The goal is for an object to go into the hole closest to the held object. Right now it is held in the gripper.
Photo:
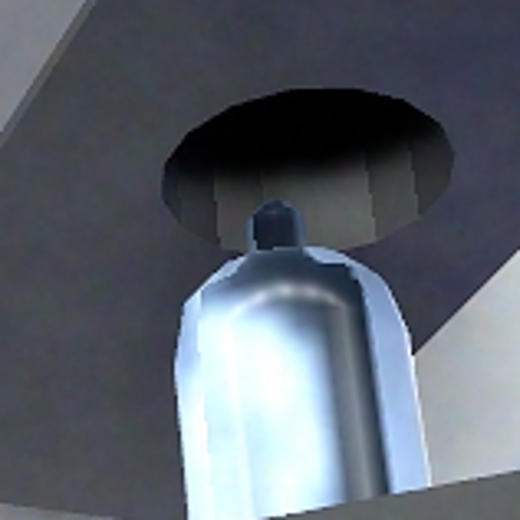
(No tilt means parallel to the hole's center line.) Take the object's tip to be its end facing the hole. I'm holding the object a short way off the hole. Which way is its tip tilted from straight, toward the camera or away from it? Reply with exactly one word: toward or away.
toward
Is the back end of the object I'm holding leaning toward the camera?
No.
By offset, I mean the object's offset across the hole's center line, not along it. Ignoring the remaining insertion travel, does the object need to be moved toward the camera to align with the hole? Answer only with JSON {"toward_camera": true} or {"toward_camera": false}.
{"toward_camera": false}
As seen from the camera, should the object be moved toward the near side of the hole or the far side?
far
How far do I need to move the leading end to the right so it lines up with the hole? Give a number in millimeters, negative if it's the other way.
3.1
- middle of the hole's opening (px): (308,176)
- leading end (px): (273,204)
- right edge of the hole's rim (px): (455,159)
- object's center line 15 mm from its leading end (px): (295,381)
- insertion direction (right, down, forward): [-0.10, -0.81, 0.57]
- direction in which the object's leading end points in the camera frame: [-0.12, -0.90, 0.42]
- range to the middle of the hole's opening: 18.4 cm
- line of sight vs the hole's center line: 56°
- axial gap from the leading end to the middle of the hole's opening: 3.8 mm
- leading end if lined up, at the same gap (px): (313,215)
